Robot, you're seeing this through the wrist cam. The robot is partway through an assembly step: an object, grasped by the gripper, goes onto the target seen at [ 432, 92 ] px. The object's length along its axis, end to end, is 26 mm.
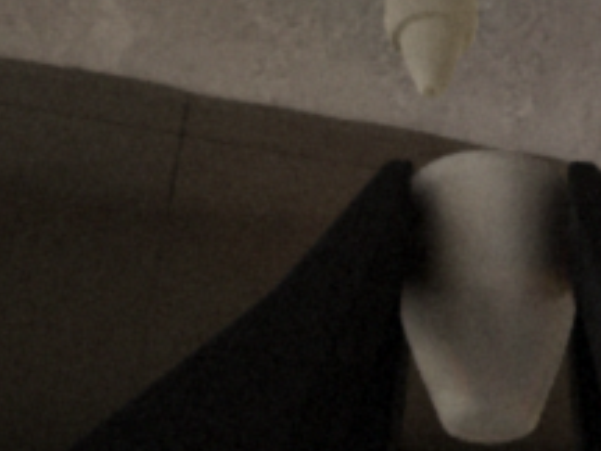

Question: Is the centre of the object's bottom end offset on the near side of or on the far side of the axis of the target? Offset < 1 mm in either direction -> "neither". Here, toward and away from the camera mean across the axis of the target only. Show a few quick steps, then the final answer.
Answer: Leading end at x=486, y=196, target at x=432, y=92
Gap along the axis ≈ 18.8 mm
Pushed straight on, it lands at x=483, y=71
Its miss has a component of 19.9 px to the near side
Scale that way ≈ 4.79 px/mm
Offset = 19.9 / 4.79 = 4.2 mm
Answer: Near side
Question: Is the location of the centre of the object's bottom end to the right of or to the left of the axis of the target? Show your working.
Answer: Leading end at x=486, y=196, target at x=432, y=92
Gap along the axis ≈ 18.8 mm
Pushed straight on, it lands at x=483, y=71
Its miss has a component of 50.6 px right
Scale that way ≈ 7.5 px/mm
Offset = 50.6 / 7.5 = 6.7 mm
Answer: Right
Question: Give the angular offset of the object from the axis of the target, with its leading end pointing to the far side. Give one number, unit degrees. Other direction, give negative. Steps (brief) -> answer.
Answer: Leading end at x=486, y=196
20 mm back along its center line: x=489, y=369
If it were straight, that would be at x=490, y=368
The difference has a component of 0.8 px to the far side
At about 4.3 px/mm, that's 0.8 / 4.3 = 0.2 mm
Its back end leans asin(0.2 / 20) = 1° that way, so its leading end points to the near side
Answer: -1
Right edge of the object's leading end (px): x=568, y=196
